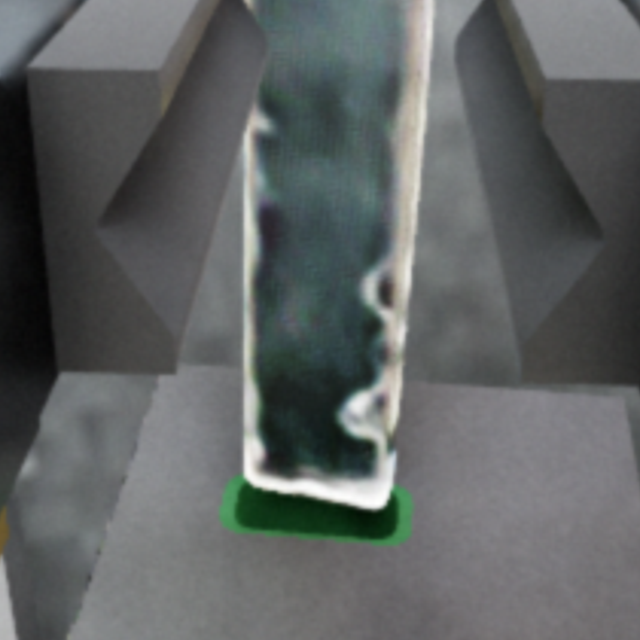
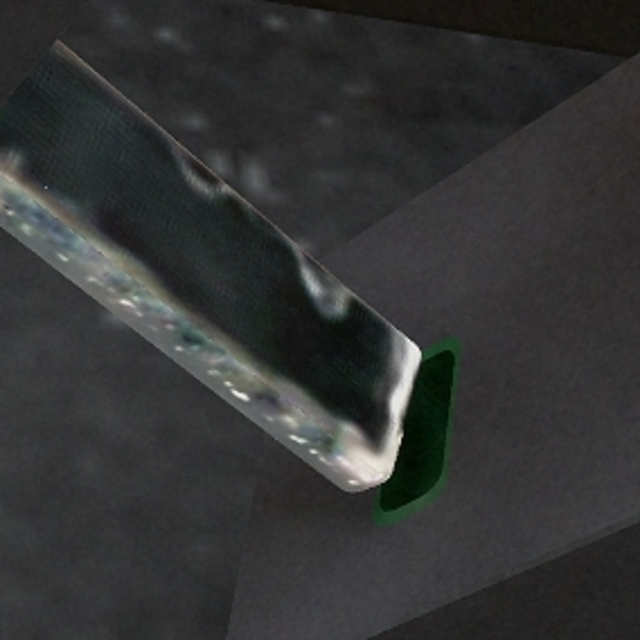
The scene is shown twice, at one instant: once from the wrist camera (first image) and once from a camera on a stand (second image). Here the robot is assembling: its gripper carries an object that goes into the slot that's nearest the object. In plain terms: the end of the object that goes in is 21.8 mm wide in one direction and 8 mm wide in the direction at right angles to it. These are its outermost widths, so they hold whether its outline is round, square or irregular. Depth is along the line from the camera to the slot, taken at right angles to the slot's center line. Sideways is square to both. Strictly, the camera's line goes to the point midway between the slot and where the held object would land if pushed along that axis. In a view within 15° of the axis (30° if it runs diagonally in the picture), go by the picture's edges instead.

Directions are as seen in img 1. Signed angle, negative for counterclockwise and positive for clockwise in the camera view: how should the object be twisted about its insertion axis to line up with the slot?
-8°

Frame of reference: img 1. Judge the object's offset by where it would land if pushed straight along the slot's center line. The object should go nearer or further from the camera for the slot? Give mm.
Nearer, 2.0 mm.
